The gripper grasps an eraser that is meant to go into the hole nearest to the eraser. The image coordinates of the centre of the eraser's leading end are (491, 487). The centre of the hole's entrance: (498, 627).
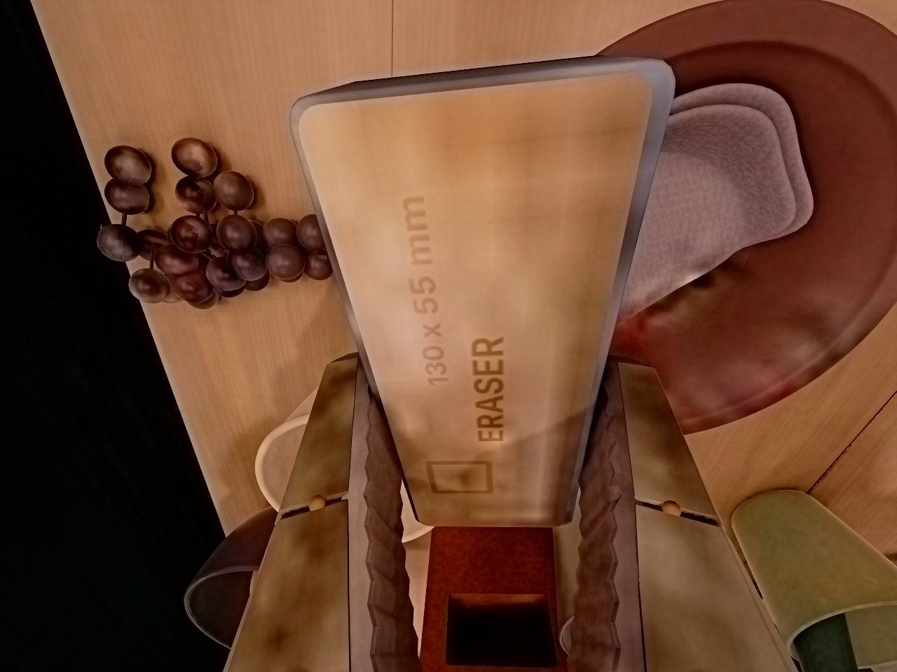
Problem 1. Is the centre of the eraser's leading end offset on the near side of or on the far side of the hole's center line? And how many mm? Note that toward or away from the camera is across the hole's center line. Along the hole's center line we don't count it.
Near side, 6 mm

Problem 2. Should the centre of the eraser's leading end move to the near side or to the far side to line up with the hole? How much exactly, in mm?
Far side, 6 mm

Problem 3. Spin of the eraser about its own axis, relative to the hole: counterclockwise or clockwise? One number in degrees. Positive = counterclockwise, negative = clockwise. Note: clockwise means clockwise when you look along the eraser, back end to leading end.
-0.9

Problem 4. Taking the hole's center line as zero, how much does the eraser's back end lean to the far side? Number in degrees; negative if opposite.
-8.1
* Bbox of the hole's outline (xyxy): [445, 593, 558, 667]
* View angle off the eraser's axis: 29.8 deg
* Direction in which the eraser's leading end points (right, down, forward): [0.09, 0.79, 0.61]
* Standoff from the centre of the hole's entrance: 128 mm
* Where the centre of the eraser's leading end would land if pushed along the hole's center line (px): (499, 639)
